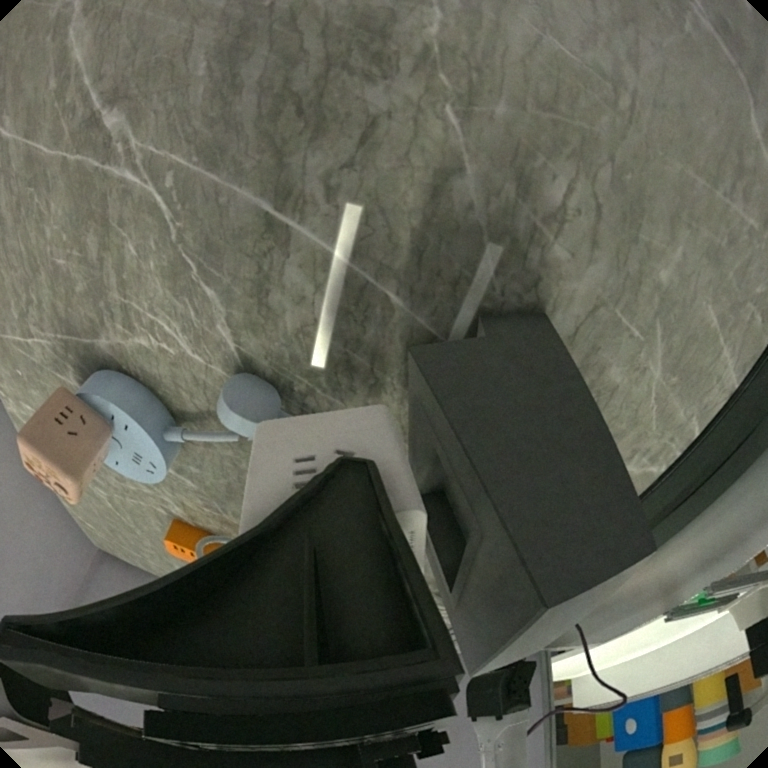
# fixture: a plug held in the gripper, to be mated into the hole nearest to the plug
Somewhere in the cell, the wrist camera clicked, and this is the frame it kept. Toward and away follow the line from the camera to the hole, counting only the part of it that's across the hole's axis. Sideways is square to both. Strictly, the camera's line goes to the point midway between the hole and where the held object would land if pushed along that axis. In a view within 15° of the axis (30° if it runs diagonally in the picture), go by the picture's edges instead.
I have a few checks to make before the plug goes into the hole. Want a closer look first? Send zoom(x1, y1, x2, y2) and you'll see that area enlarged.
zoom(300, 280, 690, 670)
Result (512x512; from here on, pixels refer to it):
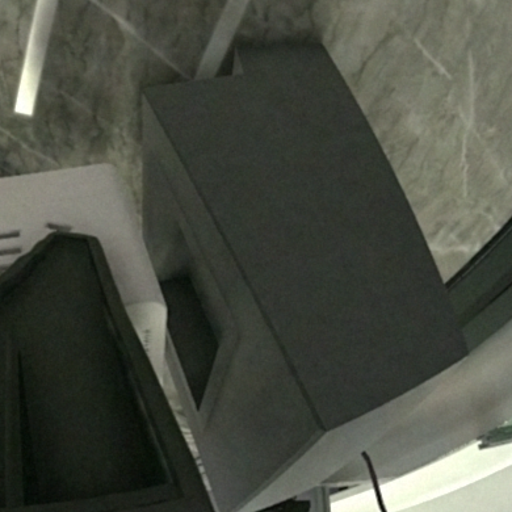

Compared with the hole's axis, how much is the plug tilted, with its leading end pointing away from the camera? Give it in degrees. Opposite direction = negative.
-1

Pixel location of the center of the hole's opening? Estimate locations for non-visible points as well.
(178, 299)

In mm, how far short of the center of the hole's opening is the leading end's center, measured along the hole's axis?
11.8 mm

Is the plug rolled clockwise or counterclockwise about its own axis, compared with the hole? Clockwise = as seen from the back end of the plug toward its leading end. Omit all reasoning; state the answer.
counterclockwise

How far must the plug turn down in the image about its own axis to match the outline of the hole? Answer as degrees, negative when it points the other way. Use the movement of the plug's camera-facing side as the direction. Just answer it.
5

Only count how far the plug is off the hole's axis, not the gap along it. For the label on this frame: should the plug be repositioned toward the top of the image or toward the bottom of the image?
Bottom

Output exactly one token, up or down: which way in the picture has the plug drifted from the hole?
up

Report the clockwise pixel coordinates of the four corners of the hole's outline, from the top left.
(154, 171), (225, 324), (198, 413), (151, 284)

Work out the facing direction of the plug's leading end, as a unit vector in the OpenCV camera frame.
[0.98, -0.14, 0.12]

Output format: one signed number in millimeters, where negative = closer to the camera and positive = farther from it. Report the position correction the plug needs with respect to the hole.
4.9

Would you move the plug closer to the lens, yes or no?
No

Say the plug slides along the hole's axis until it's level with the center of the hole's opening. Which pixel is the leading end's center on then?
(177, 278)

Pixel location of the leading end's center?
(141, 287)

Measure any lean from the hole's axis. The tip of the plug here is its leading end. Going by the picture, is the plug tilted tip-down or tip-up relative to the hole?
tip-down

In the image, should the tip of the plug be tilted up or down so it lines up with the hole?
up
